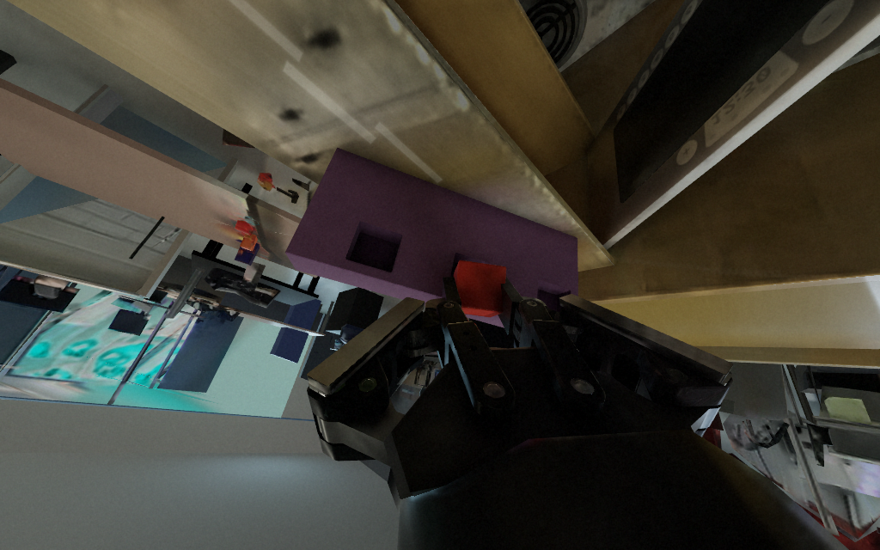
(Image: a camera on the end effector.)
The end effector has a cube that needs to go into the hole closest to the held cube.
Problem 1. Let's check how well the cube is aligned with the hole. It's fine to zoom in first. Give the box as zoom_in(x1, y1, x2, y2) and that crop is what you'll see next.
zoom_in(380, 200, 540, 360)
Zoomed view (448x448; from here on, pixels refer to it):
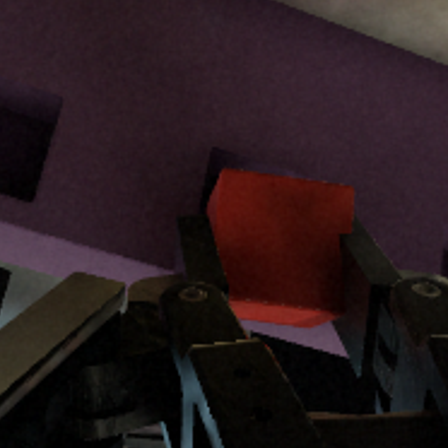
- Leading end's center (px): x=258, y=264
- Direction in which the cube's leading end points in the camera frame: [-0.06, 0.26, 0.96]
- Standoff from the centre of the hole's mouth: 6.6 mm

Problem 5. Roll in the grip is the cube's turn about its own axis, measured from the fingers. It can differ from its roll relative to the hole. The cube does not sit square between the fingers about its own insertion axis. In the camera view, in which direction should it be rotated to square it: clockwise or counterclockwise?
Counterclockwise

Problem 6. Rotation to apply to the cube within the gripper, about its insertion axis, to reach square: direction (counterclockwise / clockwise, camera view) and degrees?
counterclockwise, 9°

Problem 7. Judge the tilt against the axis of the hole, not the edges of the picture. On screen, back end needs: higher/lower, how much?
Higher, 5°

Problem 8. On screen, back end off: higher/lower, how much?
Lower, 5°
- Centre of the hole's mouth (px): x=256, y=213
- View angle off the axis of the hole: 30°
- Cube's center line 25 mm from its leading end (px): x=279, y=243
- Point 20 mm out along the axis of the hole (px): x=288, y=187

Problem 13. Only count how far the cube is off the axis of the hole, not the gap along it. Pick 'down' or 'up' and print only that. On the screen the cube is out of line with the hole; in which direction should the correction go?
up

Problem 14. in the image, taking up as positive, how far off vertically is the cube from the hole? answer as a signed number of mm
-16.2 mm

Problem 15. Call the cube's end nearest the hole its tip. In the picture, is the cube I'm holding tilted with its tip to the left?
No

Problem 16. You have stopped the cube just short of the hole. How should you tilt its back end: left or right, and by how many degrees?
Right, 13°

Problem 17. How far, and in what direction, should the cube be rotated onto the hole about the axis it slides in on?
5 degrees clockwise
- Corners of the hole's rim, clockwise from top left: x=211, y=145, x=316, y=179, x=302, y=283, x=190, y=250
